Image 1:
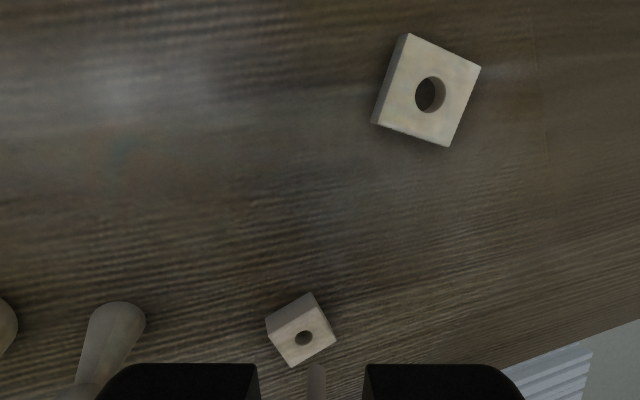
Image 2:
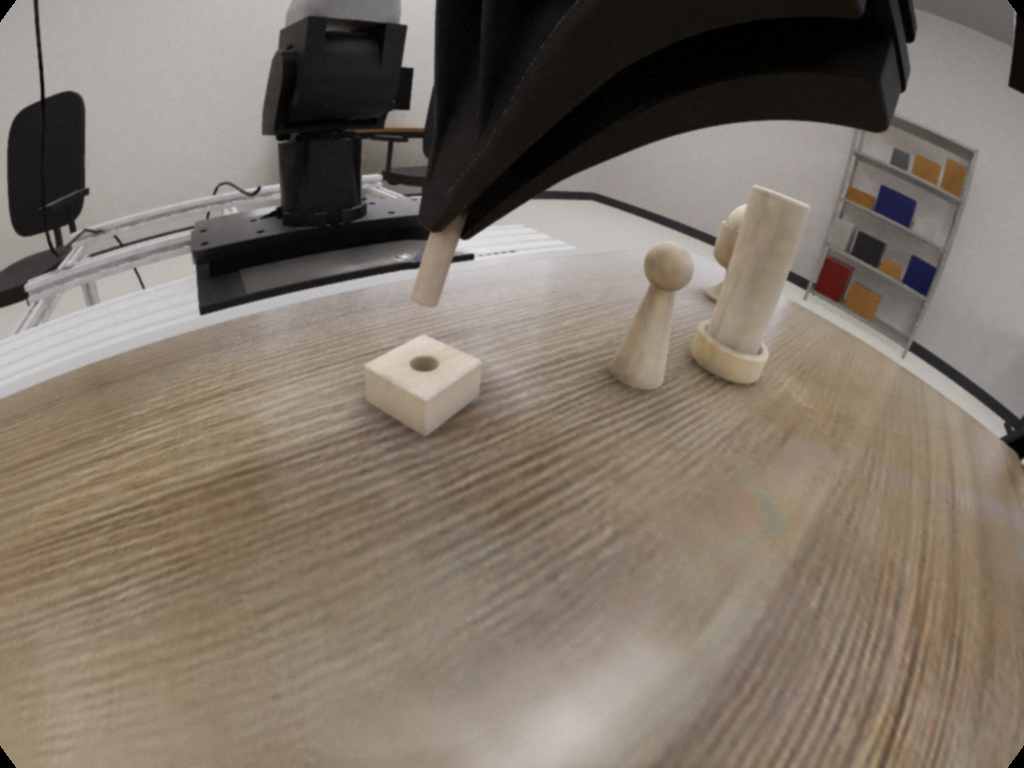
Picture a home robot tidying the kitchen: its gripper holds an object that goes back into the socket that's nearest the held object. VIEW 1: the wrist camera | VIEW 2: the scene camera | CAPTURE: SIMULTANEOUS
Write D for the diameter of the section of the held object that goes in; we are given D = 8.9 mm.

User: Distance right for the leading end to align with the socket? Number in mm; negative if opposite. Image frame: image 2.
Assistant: 0.7
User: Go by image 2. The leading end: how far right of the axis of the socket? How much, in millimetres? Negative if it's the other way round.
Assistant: -0.7
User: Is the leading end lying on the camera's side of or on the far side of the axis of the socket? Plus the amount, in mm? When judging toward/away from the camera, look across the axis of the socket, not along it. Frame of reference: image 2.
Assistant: Camera's side, 0.6 mm
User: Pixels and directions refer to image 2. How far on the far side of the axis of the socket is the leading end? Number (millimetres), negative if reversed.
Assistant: -0.6
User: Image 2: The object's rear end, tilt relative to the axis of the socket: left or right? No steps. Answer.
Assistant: Right
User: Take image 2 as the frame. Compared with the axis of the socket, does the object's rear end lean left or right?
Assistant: Right
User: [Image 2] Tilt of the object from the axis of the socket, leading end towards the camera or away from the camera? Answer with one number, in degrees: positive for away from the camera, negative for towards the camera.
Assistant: -7
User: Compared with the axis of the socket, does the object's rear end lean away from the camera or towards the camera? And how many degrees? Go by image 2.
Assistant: Away, 7 deg
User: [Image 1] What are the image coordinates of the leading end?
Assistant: x=316, y=370
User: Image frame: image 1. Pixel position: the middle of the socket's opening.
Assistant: x=303, y=338
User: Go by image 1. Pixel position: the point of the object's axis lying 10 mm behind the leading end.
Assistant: x=316, y=388
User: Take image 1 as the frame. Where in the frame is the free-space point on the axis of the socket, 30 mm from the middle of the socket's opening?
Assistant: x=318, y=383
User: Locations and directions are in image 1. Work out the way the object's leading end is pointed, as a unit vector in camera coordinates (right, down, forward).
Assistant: [0.01, -0.33, 0.94]
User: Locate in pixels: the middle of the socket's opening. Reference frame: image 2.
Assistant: x=424, y=362
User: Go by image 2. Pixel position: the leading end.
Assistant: x=423, y=301
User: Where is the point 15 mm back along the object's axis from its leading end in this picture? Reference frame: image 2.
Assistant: x=438, y=256
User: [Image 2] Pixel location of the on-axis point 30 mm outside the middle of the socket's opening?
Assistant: x=426, y=279
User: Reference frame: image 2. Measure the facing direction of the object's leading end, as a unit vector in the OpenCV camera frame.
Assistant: [-0.35, 0.85, 0.39]
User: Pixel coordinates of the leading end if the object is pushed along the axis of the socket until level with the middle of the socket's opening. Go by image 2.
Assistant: x=422, y=363
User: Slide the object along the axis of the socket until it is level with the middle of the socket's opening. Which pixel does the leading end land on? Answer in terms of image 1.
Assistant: x=305, y=337
